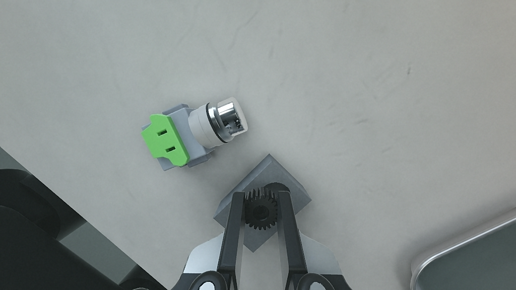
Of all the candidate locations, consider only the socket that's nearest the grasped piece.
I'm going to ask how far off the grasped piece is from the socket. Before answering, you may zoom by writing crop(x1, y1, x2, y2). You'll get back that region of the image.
crop(220, 120, 340, 240)
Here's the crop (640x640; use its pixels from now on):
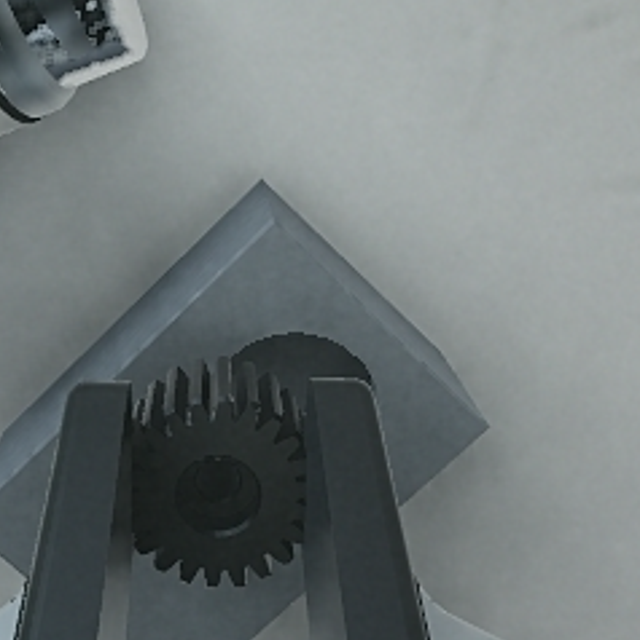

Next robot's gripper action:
Swing the grasped piece's rear end 2° away from the viewer, pivoting on its leading end. Move the grasped piece 9.8 mm to the right and 3.9 mm away from the viewer. Then guide it straight in.

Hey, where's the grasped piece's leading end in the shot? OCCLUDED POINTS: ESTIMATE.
(217, 442)

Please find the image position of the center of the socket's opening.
(293, 415)

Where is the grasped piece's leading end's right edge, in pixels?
(308, 433)

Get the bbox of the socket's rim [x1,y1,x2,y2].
[206, 333, 380, 494]

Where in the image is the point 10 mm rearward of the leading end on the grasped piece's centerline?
(218, 487)

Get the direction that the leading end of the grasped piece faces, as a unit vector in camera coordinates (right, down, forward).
[0.02, -0.11, 0.99]

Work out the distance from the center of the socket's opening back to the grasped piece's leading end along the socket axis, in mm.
11.9 mm

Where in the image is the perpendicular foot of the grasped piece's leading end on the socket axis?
(303, 463)

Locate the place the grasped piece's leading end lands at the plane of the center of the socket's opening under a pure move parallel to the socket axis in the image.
(217, 395)

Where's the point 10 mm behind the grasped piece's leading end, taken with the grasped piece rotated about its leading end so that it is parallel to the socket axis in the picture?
(218, 490)
